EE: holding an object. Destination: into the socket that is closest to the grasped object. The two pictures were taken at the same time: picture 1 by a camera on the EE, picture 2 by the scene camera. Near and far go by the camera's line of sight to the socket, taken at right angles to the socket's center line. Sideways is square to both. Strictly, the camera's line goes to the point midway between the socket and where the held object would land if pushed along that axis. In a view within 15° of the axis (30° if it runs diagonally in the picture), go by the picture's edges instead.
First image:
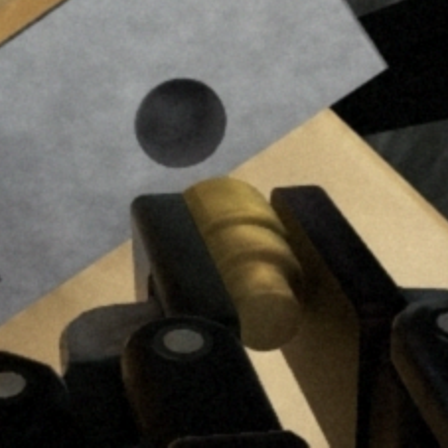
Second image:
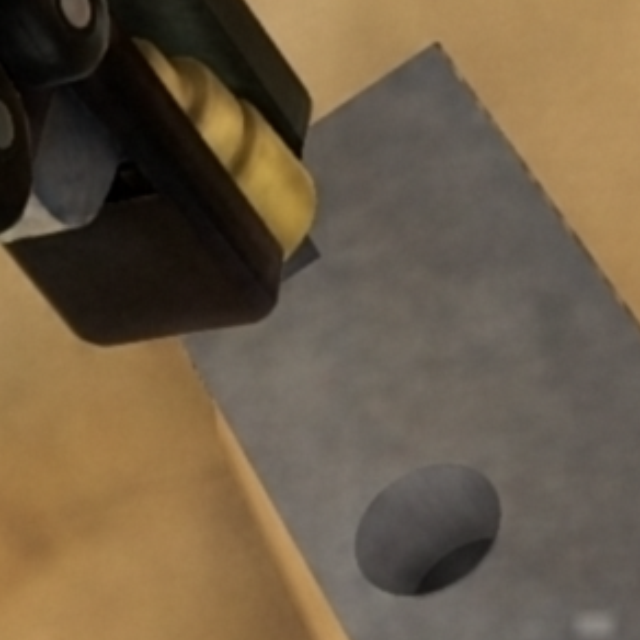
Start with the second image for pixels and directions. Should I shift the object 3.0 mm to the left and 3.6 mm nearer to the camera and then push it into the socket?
No. Swing the object's tail end 3 degrees to the right, pivoting on its leading end. Then make that move, and guide it straight in.

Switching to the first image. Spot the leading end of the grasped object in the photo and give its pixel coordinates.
(217, 228)

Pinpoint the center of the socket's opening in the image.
(180, 123)

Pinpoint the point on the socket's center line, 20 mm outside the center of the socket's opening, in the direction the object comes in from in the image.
(207, 162)

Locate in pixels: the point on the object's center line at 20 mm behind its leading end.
(257, 302)

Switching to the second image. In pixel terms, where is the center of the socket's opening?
(427, 529)

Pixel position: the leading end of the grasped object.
(245, 226)

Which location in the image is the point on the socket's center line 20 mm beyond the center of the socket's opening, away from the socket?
(348, 421)

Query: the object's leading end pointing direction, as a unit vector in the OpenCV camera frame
[0.49, 0.55, 0.67]

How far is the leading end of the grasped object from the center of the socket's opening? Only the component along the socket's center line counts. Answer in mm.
46.3 mm

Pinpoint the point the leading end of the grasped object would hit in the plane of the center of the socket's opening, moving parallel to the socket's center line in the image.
(434, 490)

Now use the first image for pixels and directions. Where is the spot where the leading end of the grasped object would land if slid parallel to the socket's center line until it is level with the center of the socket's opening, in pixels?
(153, 123)
